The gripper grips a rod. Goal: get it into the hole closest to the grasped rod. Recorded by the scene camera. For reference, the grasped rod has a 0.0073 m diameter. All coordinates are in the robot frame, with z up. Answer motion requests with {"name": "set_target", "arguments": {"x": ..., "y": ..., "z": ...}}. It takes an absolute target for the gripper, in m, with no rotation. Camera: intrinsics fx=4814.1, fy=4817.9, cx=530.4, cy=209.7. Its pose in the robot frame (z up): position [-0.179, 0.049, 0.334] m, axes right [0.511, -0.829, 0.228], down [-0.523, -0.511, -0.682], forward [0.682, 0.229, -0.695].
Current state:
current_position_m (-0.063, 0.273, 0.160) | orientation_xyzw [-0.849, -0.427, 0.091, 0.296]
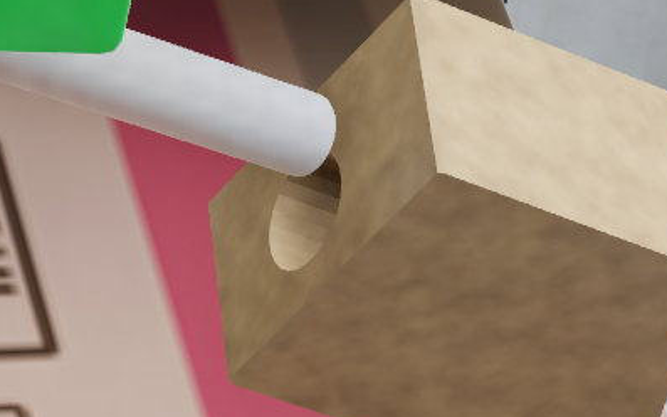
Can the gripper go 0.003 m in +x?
{"name": "set_target", "arguments": {"x": -0.060, "y": 0.273, "z": 0.160}}

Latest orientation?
[-0.849, -0.427, 0.091, 0.296]

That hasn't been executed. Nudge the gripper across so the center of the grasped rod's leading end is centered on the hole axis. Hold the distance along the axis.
{"name": "set_target", "arguments": {"x": -0.065, "y": 0.276, "z": 0.152}}
